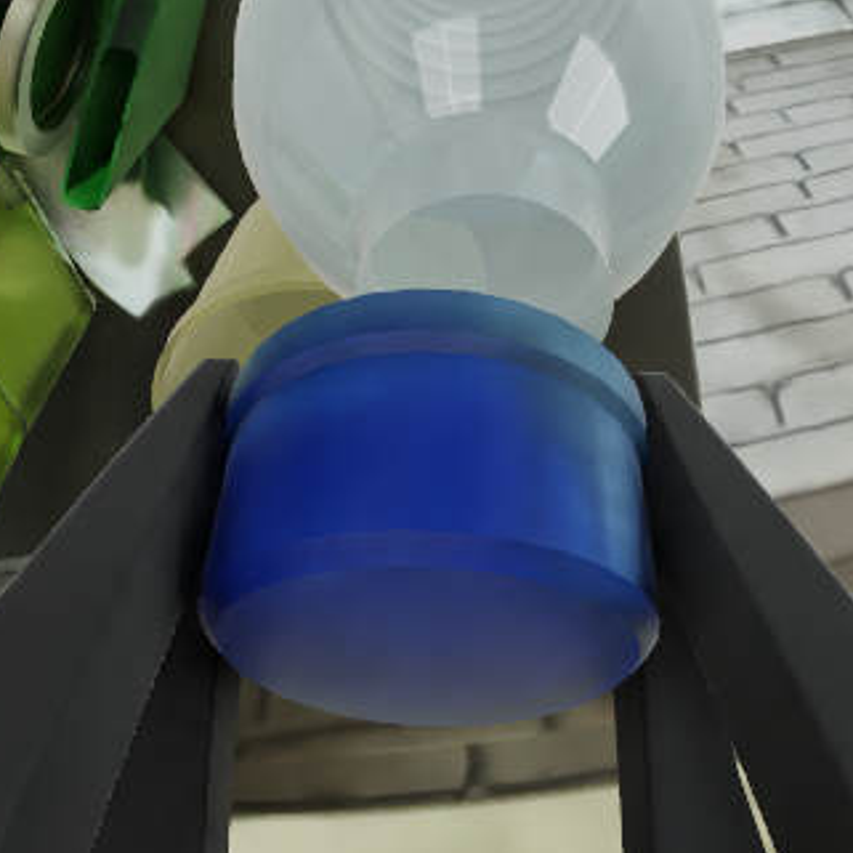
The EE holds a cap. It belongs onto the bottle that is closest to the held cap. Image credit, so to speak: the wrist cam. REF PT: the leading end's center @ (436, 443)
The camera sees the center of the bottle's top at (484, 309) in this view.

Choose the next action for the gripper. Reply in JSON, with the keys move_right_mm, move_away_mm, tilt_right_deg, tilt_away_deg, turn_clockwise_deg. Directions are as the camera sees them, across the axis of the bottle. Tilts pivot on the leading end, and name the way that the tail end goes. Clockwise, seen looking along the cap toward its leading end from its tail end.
{"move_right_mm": 4.3, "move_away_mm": -1.5, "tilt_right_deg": 1, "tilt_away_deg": -8, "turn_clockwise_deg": 0}
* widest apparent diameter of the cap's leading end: 415 px
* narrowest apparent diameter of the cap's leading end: 256 px
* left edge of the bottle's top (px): (353, 308)
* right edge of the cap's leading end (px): (642, 446)
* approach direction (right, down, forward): [-0.02, -0.65, 0.76]
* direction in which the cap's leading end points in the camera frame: [-0.01, -0.75, 0.66]
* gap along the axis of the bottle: 17.4 mm
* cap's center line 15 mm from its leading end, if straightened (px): (431, 589)
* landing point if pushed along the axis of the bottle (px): (441, 320)
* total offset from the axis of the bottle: 4.6 mm
